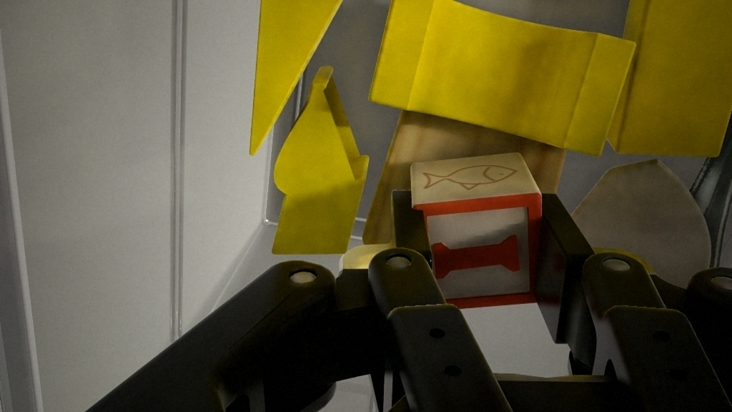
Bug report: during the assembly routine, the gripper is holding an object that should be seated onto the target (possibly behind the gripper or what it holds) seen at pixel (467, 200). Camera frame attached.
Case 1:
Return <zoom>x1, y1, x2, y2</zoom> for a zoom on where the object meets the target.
<zoom>250, 0, 650, 400</zoom>
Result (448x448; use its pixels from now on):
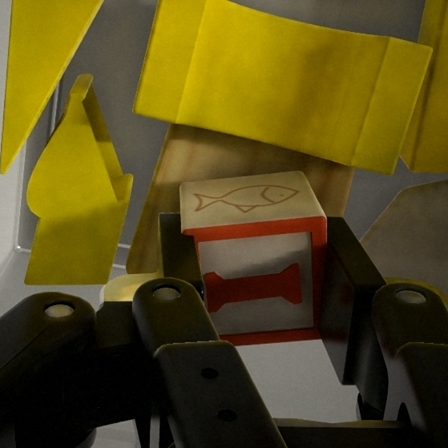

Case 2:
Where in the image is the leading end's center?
(244, 231)

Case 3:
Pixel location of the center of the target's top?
(244, 225)

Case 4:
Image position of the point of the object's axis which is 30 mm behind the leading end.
(256, 284)

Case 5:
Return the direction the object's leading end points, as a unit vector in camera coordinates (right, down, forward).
[0.06, -0.38, 0.92]

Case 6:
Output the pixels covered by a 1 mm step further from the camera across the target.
3.3

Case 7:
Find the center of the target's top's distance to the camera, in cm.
20.3 cm

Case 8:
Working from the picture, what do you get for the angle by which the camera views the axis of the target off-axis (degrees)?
27 deg

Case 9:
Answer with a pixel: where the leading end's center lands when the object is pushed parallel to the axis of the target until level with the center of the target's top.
(240, 208)

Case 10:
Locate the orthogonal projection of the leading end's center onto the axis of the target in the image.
(247, 249)

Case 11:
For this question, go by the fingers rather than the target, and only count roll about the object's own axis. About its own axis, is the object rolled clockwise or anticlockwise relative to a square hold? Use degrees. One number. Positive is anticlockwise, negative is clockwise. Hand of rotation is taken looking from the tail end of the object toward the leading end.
8

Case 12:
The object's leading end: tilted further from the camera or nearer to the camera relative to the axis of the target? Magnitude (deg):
Further, 4 deg

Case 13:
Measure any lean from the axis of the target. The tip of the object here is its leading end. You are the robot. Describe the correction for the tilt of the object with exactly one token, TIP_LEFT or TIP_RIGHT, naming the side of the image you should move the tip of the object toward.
TIP_RIGHT

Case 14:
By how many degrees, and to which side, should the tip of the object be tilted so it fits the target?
2° to the right

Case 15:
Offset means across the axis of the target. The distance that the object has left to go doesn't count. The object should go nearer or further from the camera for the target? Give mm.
Further, 5.2 mm.

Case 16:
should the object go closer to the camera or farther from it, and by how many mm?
farther from the camera, 5.2 mm
